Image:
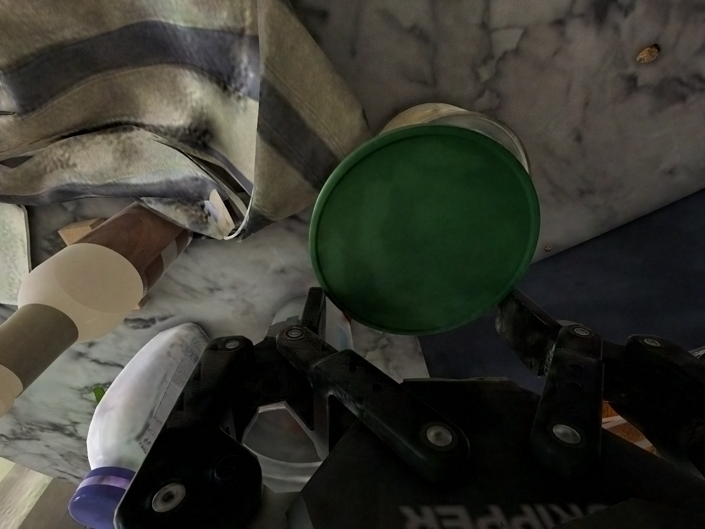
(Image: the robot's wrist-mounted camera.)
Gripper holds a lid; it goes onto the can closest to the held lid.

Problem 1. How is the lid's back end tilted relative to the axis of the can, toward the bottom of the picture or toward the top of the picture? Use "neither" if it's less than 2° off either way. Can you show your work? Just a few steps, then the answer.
Leading end at (420, 240)
10 mm back along its center line: (425, 251)
If it were straight, that would be at (425, 251)
The difference has a component of 0.2 px toward the top of the picture
At about 2.27 px/mm, that's 0.2 / 2.27 = 0.1 mm
Its back end leans asin(0.1 / 10) = 1° that way, so its leading end points toward the bottom of the picture
=> neither
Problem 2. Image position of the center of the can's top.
(451, 197)
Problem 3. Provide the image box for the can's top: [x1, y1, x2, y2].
[373, 111, 532, 266]
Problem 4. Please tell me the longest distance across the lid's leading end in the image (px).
227
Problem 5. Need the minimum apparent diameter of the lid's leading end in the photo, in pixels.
198
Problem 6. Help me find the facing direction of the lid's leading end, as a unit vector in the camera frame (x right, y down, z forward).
[-0.02, -0.49, 0.87]
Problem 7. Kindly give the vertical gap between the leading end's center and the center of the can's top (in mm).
50.4
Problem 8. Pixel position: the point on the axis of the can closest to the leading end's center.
(484, 238)
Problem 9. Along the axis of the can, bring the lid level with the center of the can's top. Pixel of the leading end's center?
(402, 199)
